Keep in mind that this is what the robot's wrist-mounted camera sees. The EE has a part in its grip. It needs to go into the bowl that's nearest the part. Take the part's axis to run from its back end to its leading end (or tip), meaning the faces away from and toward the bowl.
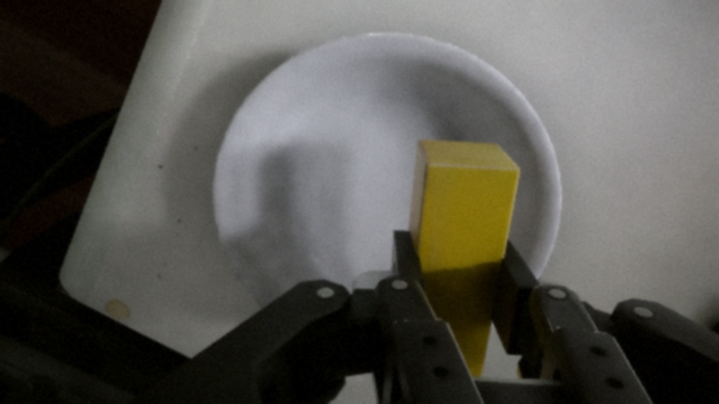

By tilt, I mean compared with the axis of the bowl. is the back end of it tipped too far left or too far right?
right

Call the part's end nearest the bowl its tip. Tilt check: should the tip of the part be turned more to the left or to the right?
right

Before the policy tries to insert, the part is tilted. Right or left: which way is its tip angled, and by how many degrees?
Left, 5 degrees

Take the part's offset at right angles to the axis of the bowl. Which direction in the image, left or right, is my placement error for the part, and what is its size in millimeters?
Right, 22.3 mm

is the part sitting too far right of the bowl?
yes

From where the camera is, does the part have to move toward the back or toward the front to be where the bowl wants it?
front

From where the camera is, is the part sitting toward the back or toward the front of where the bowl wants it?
back

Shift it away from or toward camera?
Toward
